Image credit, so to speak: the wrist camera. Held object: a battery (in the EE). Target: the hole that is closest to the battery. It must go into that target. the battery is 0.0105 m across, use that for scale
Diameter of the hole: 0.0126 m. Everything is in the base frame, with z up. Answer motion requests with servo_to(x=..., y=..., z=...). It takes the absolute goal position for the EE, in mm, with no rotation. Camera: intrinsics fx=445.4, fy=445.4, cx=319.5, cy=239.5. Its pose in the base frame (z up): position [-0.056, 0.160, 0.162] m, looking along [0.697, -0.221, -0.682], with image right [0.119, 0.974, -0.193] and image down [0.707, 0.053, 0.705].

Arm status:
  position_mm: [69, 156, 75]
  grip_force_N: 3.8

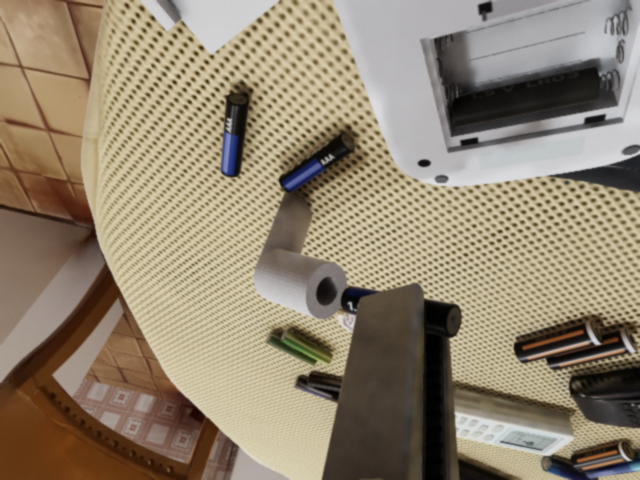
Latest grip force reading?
3.8 N
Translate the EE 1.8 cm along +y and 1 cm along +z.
servo_to(x=69, y=174, z=85)
